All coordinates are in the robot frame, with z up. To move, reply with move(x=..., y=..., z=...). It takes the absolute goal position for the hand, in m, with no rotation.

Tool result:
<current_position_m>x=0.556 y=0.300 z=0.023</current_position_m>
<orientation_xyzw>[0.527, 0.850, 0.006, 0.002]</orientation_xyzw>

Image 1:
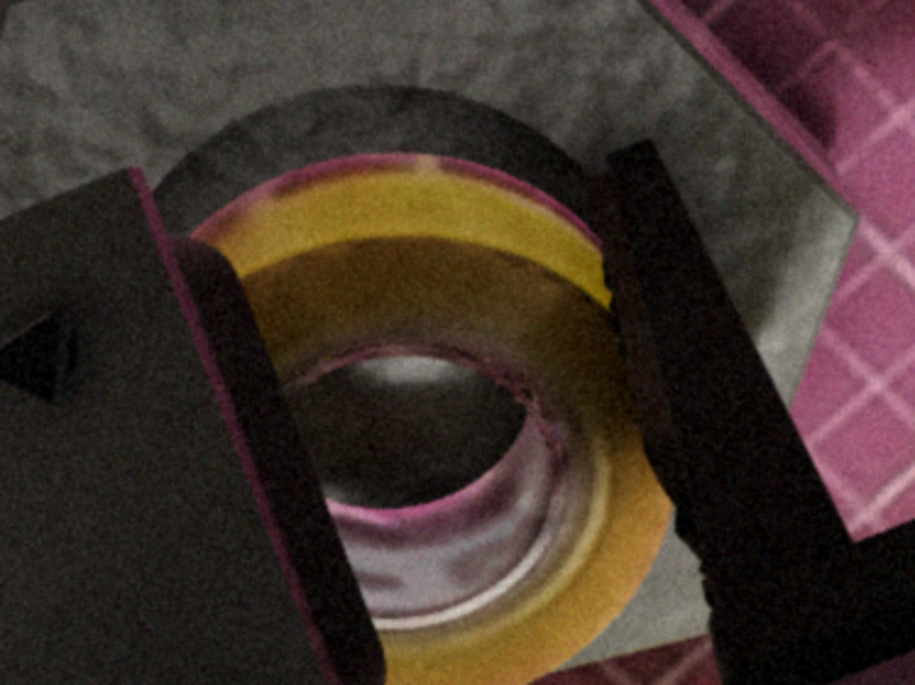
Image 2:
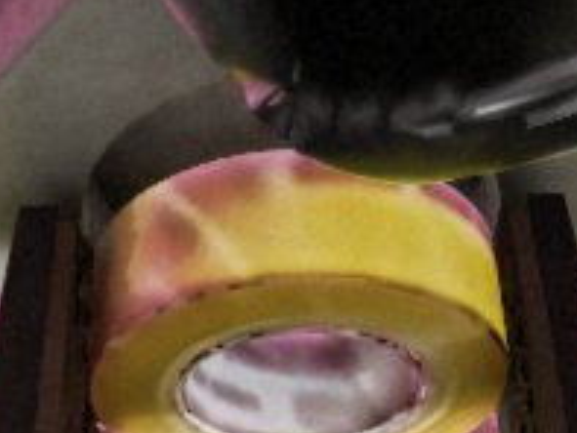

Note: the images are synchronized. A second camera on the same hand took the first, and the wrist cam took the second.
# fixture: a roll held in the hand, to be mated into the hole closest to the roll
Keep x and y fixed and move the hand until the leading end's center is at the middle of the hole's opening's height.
move(x=0.556, y=0.300, z=0.018)

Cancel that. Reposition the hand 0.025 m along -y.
move(x=0.556, y=0.275, z=0.023)
